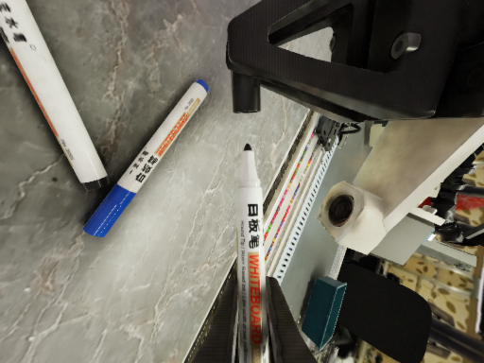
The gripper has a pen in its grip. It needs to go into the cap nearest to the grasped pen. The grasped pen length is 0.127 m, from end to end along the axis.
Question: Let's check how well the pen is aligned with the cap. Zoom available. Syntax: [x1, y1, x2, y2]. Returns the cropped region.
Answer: [190, 80, 320, 210]
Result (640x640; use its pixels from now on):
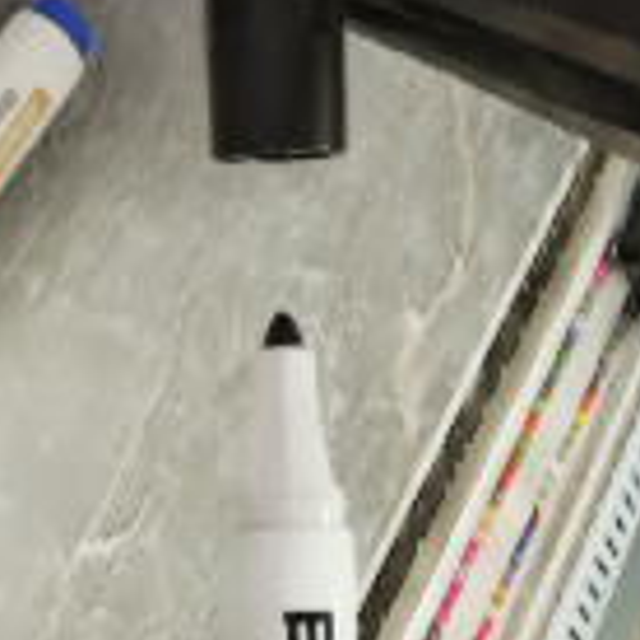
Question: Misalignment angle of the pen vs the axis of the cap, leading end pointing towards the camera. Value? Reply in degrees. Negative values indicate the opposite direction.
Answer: -23
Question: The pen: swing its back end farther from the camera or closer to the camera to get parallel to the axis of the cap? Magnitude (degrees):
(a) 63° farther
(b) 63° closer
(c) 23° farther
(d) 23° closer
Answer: c
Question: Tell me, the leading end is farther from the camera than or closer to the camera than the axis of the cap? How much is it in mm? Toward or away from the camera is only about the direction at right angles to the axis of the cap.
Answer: Hard to tell from this view: somewhere between 7 mm closer and 21 mm farther. I'd look again from closer, or from another side.
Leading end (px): (282, 310)
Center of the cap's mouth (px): (278, 157)
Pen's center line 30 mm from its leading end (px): (290, 592)
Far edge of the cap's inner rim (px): (278, 161)
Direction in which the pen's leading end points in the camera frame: [-0.02, -1.00, 0.08]
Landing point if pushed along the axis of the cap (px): (276, 157)
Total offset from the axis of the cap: 1 mm
